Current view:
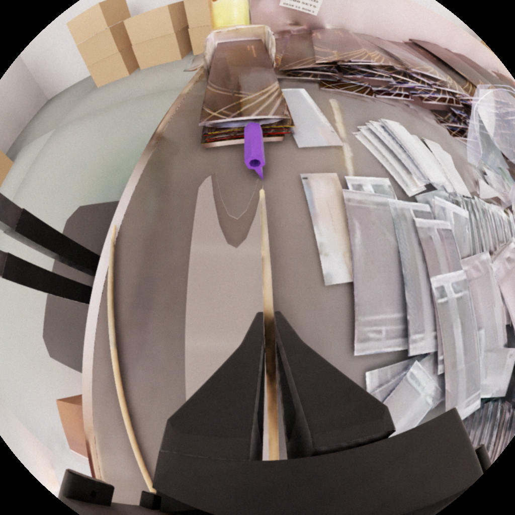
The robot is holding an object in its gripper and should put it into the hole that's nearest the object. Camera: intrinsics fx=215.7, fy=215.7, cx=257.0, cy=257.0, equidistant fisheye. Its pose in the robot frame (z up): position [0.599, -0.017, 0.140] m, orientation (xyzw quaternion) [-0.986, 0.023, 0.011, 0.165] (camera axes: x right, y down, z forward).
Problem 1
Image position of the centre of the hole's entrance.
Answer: (254, 163)
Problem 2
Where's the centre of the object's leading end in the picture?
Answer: (261, 190)
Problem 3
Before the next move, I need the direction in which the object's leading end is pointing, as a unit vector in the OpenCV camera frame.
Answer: [-0.03, -0.91, 0.41]
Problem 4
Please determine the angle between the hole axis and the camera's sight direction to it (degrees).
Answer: 46°
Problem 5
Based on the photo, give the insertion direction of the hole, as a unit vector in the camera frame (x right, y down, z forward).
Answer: [-0.04, -0.94, 0.33]
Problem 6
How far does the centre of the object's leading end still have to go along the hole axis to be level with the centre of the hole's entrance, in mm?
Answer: 24.7 mm
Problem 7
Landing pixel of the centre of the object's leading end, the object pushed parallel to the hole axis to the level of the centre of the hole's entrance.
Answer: (260, 164)
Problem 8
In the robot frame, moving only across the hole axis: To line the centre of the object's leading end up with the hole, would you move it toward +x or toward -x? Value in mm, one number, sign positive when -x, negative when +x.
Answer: 3.9
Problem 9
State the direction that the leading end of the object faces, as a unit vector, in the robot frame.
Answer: [0.00, 1.00, -0.09]
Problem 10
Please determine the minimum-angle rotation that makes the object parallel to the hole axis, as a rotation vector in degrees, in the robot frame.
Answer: [5, 0, 0]
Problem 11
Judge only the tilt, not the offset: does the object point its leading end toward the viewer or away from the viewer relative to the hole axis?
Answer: away
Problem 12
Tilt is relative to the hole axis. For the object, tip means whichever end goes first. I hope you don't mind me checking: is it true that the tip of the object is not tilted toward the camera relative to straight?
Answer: Yes
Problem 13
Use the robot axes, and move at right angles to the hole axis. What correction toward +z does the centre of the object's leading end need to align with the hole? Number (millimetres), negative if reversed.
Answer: 1.5
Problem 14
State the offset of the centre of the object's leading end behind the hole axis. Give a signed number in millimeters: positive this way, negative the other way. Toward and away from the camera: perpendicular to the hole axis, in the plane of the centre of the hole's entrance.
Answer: 1.6
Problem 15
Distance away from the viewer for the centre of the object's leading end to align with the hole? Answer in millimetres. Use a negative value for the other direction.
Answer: -1.6
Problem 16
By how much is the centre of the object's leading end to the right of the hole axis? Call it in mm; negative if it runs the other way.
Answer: 3.9
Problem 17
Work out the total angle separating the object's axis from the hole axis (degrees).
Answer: 5°
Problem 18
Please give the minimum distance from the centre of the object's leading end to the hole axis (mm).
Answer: 4.2 mm
